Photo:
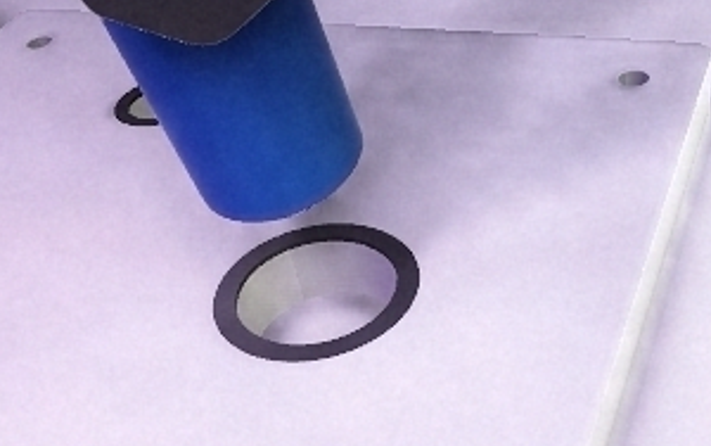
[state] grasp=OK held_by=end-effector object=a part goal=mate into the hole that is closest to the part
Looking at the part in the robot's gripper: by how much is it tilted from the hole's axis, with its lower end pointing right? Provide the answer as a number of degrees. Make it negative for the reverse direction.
8
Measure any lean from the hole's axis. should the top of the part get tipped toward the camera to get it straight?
no
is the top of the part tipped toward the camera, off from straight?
yes
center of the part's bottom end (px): (282, 163)
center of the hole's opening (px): (315, 287)
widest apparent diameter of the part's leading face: 172 px
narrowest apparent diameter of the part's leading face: 107 px
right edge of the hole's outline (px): (395, 266)
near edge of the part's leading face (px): (298, 218)
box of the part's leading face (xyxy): [201, 106, 364, 226]
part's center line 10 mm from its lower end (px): (241, 76)
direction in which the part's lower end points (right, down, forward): [0.23, 0.57, 0.79]
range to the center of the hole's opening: 10.9 cm
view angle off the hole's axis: 51°
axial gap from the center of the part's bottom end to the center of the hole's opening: 15.5 mm
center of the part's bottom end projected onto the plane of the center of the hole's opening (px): (316, 289)
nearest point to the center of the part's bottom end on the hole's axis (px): (281, 162)
